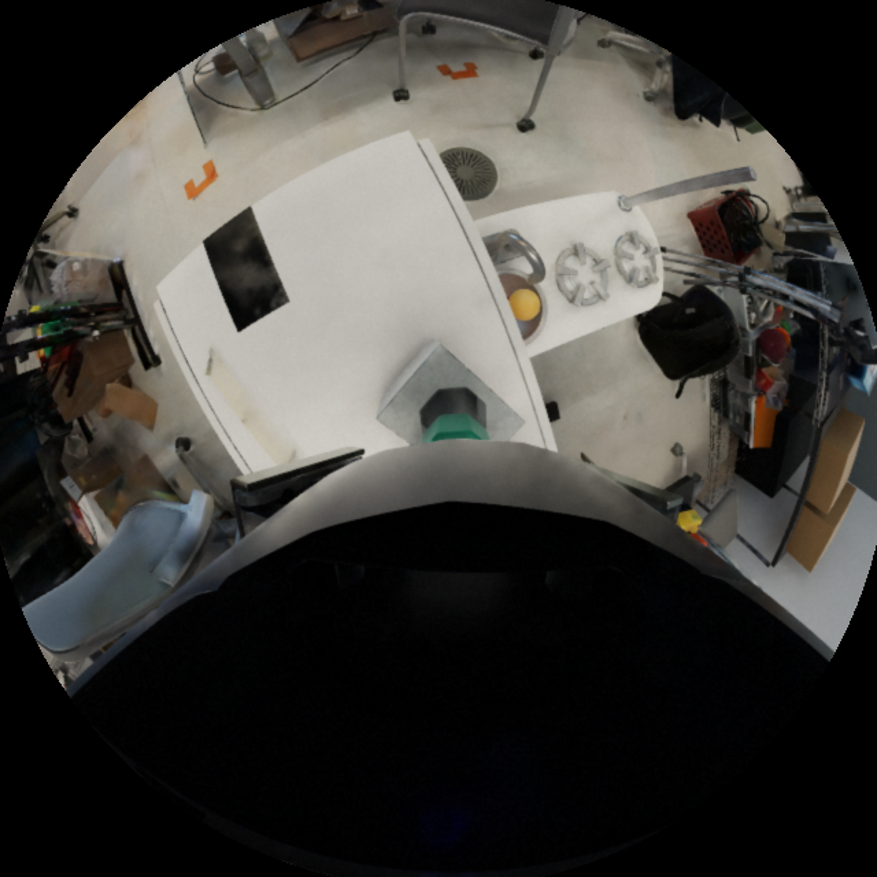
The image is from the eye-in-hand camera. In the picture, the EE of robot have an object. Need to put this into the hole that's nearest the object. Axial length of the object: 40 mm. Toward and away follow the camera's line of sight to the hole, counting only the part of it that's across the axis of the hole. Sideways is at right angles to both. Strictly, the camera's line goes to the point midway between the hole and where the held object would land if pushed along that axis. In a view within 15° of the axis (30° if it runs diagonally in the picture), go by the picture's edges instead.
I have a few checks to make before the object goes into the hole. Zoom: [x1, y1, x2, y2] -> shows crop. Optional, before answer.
[390, 380, 540, 530]
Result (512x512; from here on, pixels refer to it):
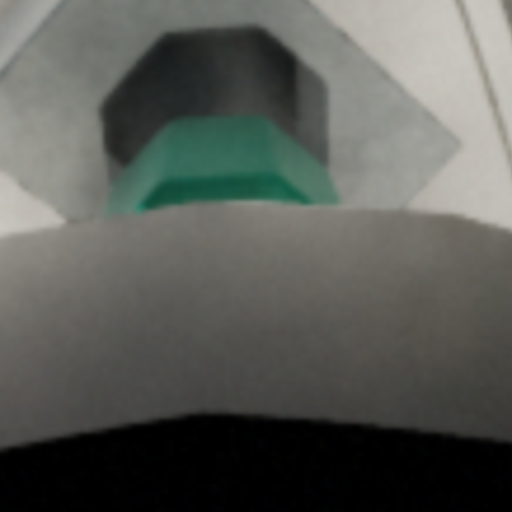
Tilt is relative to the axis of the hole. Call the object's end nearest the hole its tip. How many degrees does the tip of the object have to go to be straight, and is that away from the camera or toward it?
9°, toward the camera
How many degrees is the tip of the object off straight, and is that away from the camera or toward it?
9°, away from the camera
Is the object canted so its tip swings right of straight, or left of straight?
Right
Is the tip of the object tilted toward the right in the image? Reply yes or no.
yes
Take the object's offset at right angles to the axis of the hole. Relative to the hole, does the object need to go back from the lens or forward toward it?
Forward toward the lens, 12.8 mm.
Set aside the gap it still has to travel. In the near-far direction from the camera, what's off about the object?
It's too far from the camera.
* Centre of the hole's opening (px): x=217, y=138
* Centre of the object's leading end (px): x=222, y=221
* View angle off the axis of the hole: 21°
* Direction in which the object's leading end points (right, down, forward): [0.04, -0.29, 0.96]
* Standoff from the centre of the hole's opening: 5.3 mm
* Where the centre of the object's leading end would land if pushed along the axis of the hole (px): x=217, y=209
